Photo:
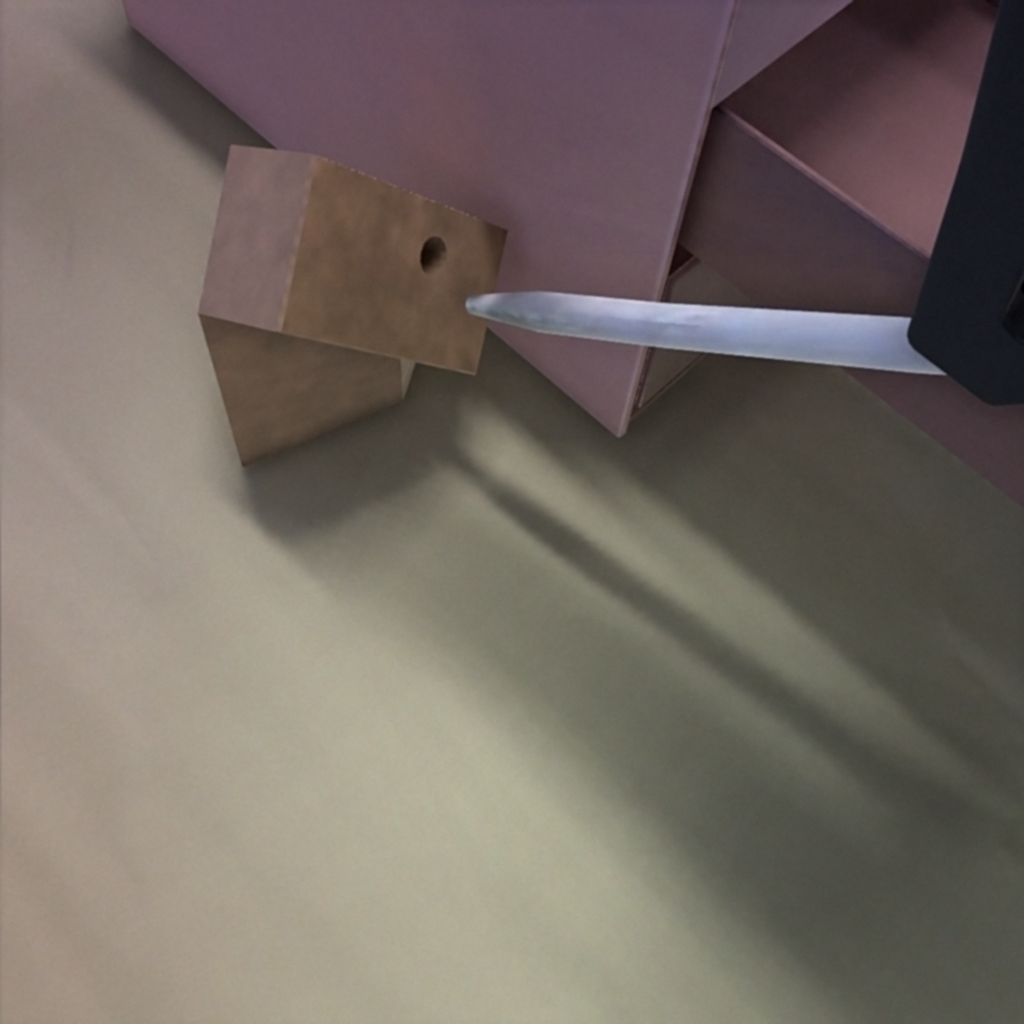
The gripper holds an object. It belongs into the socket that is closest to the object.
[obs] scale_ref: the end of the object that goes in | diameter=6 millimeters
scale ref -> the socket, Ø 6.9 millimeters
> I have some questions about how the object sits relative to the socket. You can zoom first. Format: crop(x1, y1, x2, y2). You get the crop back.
crop(390, 200, 650, 460)
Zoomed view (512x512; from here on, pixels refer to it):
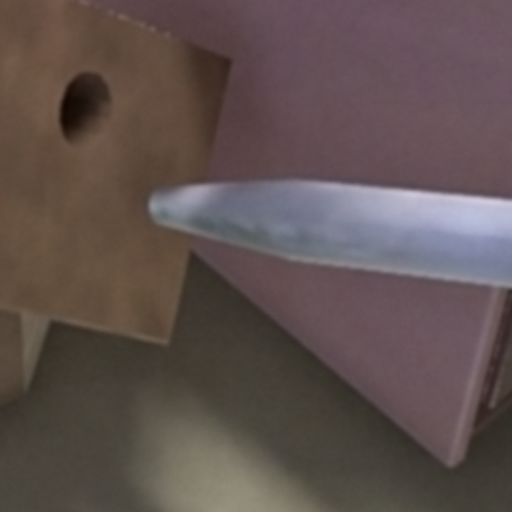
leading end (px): (161, 206)
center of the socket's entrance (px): (85, 110)
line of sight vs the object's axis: 47 deg
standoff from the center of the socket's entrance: 6.6 mm
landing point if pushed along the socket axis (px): (104, 195)
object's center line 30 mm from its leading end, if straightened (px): (445, 260)

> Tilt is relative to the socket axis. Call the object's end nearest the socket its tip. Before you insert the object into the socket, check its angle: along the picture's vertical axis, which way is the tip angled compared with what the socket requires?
Down

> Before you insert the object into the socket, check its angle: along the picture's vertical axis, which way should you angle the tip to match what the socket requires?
Up

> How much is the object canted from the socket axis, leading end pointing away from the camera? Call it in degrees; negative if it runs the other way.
4

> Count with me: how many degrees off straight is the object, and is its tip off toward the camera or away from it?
4 degrees, away from the camera.

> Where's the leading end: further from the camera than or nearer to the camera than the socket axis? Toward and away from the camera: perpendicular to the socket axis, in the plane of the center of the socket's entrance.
further

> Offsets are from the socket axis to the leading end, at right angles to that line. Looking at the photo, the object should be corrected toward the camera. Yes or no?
Yes
